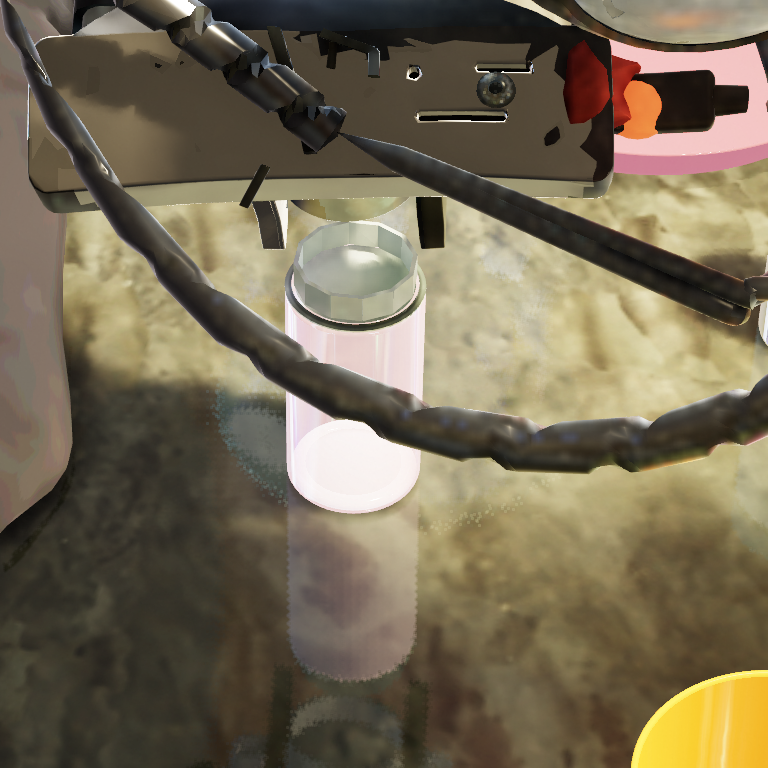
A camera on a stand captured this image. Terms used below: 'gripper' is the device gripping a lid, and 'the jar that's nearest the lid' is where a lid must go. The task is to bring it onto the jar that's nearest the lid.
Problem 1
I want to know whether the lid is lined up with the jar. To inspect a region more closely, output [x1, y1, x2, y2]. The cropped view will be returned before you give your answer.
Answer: [230, 80, 510, 360]
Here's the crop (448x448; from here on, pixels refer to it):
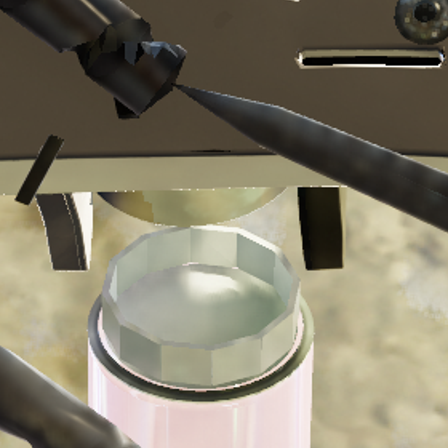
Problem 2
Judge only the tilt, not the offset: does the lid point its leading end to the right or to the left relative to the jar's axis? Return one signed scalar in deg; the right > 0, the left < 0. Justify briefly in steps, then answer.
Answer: Leading end at (194, 138)
10 mm back along its center line: (189, 101)
If it were straight, that would be at (194, 94)
The difference has a component of 4.8 px to the left
At about 5.52 px/mm, that's 4.8 / 5.52 = 0.9 mm
Its top leans asin(0.9 / 10) = 5° that way, so its leading end points to the right
=> +5
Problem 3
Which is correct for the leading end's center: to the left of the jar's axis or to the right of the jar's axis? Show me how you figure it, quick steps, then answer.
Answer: Leading end at (194, 138), jar at (200, 285)
Gap along the axis ≈ 36.6 mm
Pushed straight on, it lands at (193, 292)
Its miss has a component of 7.5 px to the left
Scale that way ≈ 5.3 px/mm
Offset = 7.5 / 5.3 = 1.4 mm
=> left
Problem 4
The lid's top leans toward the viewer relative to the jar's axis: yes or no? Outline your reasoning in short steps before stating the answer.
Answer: If it were straight, the lid would be seen about 52° from end-on
It's seen about 42° from end-on
Its top leans 52 - 42 = 10° toward the viewer, so its leading end points away from the viewer
=> yes
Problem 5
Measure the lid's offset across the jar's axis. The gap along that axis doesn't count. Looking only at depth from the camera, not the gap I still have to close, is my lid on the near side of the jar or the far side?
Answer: It's on the near side.
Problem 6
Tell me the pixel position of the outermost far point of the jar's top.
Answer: (201, 223)
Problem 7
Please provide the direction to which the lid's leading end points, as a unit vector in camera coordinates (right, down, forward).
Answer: [0.07, 0.61, 0.79]
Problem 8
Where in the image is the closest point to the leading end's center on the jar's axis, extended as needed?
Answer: (202, 131)
